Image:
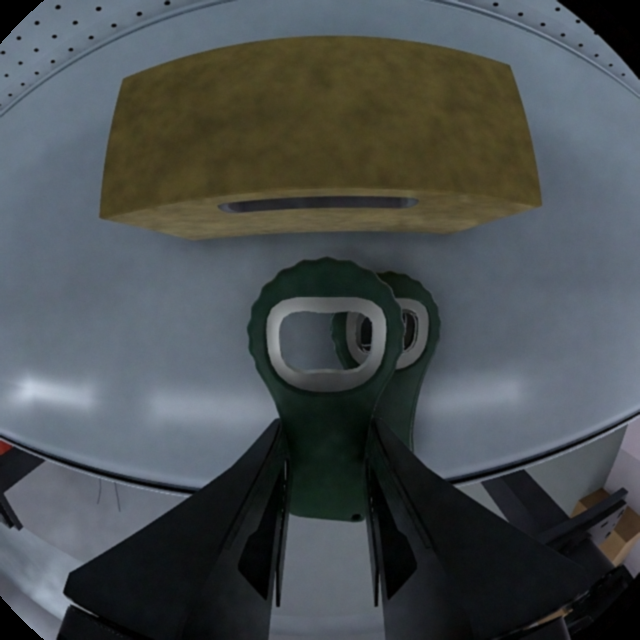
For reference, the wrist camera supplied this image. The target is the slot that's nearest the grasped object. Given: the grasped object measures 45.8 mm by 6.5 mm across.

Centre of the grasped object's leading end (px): x=325, y=256
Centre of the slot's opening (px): x=317, y=202
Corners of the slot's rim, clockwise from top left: x=222, y=204, x=412, y=198, x=401, y=208, x=235, y=212
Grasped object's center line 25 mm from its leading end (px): x=327, y=344
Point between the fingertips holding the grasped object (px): x=325, y=434
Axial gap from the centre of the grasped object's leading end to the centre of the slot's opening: 15.7 mm
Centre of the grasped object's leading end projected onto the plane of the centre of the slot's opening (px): x=323, y=199
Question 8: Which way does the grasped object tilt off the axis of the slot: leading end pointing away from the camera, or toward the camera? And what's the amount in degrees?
Toward, 8 degrees
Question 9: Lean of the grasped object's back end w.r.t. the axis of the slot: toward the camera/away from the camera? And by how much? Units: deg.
Away, 8 degrees
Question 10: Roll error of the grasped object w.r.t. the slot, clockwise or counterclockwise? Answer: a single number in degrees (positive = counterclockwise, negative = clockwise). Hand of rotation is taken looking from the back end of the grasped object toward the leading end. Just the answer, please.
-1
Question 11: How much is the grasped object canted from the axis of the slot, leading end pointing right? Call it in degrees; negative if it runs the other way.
0
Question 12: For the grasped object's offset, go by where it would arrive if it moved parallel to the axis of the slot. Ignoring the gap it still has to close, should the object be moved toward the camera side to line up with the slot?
No
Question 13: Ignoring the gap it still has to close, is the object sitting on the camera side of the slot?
Yes
